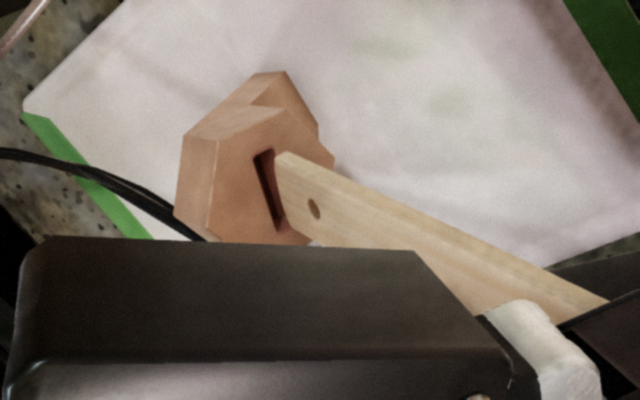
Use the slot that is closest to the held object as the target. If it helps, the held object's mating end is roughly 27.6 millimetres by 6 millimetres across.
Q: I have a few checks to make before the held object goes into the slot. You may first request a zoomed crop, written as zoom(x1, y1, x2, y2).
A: zoom(110, 10, 500, 400)
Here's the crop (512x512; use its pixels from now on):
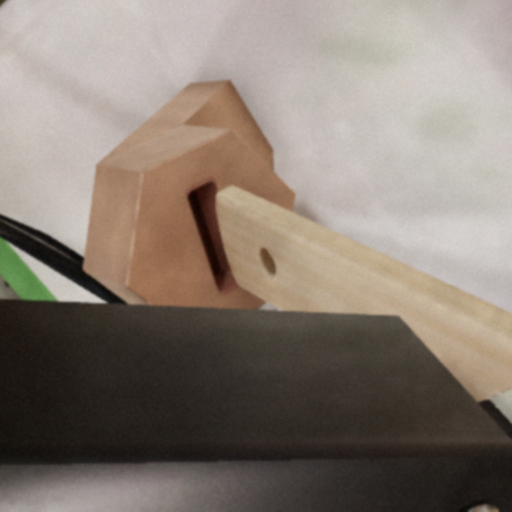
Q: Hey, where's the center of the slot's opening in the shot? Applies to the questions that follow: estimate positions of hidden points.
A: (216, 237)
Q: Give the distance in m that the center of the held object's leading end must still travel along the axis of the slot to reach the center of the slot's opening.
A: 0.014 m
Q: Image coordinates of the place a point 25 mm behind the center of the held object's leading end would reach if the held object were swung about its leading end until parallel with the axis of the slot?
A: (288, 247)
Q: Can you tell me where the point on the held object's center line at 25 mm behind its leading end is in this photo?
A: (283, 260)
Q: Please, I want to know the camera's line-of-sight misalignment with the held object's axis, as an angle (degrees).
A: 35 degrees
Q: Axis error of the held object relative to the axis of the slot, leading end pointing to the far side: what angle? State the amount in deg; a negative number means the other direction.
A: 1
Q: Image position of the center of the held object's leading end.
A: (229, 232)
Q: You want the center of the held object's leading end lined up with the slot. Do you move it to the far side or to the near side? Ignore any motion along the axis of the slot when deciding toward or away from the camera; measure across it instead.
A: Far side
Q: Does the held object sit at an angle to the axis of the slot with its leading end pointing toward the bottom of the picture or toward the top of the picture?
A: Up
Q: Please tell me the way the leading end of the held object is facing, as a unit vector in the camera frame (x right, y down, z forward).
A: [-0.55, -0.28, 0.78]
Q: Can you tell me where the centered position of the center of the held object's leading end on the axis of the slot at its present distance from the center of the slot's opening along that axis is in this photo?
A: (246, 245)
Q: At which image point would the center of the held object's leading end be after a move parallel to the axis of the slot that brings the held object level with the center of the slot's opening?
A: (200, 225)
